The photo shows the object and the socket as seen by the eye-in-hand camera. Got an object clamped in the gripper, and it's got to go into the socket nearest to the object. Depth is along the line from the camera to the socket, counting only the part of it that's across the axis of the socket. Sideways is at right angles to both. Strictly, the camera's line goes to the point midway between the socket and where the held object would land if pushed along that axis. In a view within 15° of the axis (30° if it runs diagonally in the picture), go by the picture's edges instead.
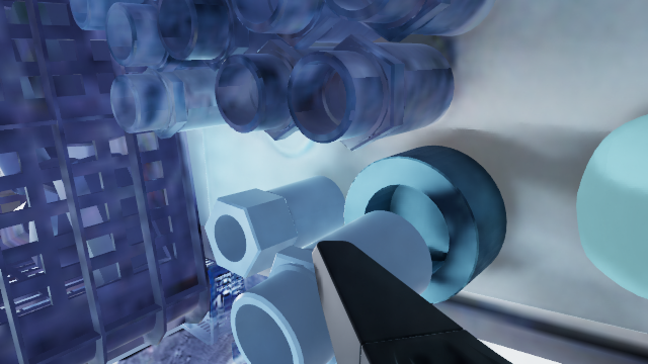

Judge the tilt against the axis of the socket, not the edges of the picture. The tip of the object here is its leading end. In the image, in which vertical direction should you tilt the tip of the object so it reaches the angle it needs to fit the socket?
Down

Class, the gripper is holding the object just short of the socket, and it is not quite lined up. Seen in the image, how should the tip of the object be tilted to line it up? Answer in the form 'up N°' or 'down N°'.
down 3°

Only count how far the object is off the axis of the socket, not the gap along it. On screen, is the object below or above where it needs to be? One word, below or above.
below

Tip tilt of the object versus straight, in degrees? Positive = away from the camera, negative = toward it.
-3°

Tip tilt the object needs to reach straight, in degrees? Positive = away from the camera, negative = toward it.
+3°
